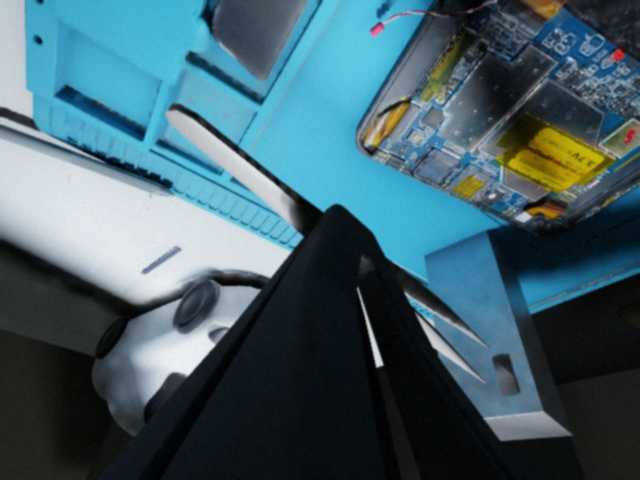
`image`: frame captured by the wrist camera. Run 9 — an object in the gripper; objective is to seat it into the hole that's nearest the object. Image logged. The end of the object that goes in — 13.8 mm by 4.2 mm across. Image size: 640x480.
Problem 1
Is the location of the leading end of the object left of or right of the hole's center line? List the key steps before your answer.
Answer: Leading end at (488, 365), hole at (505, 374)
Gap along the axis ≈ 12.1 mm
Pushed straight in, it lands at (501, 376)
Its miss has a component of 4.4 px left
Scale that way ≈ 2.59 px/mm
Offset = 4.4 / 2.59 = 1.7 mm
=> left
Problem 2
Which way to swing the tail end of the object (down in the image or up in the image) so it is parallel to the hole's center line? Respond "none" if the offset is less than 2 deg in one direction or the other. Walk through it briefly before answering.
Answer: Leading end at (488, 365)
50 mm back along its center line: (419, 310)
If it were straight, that would be at (419, 309)
The difference has a component of 1.2 px down in the image
At about 2.83 px/mm, that's 1.2 / 2.83 = 0.4 mm
Its tail end leans asin(0.4 / 50) = 0° that way
=> none
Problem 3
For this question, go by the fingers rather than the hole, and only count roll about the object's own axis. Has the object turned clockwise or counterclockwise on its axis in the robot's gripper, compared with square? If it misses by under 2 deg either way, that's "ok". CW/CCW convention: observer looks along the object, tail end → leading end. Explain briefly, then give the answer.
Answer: Across its leading end, its midline runs from (487, 384) to (489, 347)
Square in the fingers, that would run from (494, 383) to (483, 348)
So it's rolled about 21° clockwise
=> clockwise
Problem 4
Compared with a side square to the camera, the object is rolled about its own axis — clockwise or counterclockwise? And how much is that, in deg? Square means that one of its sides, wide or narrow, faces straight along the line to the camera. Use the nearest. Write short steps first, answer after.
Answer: Across its leading end, its midline runs from (487, 384) to (489, 347)
Square to the camera, that would run from (477, 379) to (499, 351)
So it's rolled about 34° counterclockwise
=> counterclockwise, 34 deg
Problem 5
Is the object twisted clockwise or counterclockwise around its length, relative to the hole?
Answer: clockwise
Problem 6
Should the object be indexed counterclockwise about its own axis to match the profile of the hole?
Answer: yes
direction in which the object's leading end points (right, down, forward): [0.68, 0.53, 0.52]
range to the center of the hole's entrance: 16.4 cm
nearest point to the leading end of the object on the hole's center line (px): (492, 363)
